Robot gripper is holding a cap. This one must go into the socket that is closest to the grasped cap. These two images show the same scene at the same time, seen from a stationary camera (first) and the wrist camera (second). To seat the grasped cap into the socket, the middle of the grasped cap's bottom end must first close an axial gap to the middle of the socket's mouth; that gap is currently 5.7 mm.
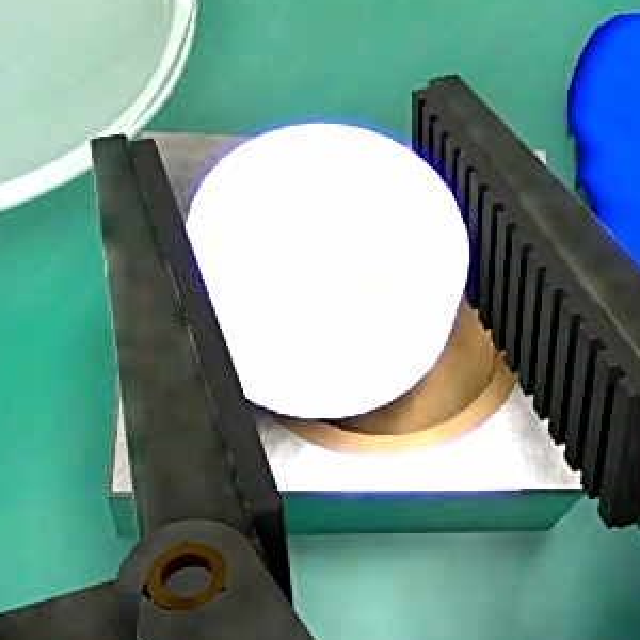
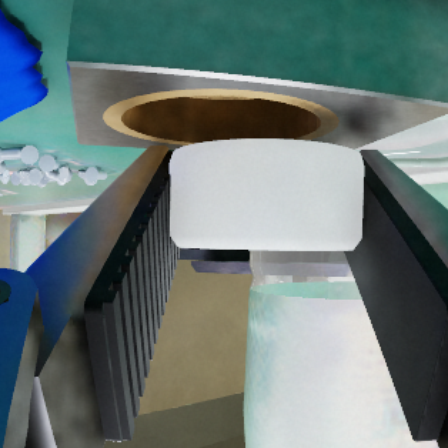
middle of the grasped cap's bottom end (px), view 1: x=320, y=295
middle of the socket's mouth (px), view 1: x=380, y=310
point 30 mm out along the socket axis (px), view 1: x=411, y=204
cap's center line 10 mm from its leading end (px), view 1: x=326, y=260
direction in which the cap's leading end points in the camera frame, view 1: [-0.18, 0.49, 0.85]
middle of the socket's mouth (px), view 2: x=220, y=124
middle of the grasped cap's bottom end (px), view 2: x=267, y=157
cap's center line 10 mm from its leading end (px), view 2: x=266, y=210
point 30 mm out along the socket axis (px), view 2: x=217, y=288
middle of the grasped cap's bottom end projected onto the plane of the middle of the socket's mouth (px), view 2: x=267, y=127
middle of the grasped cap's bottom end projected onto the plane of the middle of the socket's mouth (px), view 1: x=317, y=312

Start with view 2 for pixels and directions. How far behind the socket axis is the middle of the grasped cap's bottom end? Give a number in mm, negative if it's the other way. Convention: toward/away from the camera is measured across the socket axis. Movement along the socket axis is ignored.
1.8

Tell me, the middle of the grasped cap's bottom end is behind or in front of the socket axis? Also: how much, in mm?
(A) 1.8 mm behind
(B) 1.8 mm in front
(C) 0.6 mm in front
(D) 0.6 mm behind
A

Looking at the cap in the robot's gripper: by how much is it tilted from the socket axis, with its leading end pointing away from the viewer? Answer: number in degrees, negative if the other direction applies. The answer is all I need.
-1

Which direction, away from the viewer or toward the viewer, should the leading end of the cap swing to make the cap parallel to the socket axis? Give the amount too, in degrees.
1° away

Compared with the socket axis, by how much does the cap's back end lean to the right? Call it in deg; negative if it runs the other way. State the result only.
0

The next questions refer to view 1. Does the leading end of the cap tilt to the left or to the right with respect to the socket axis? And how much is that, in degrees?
0°
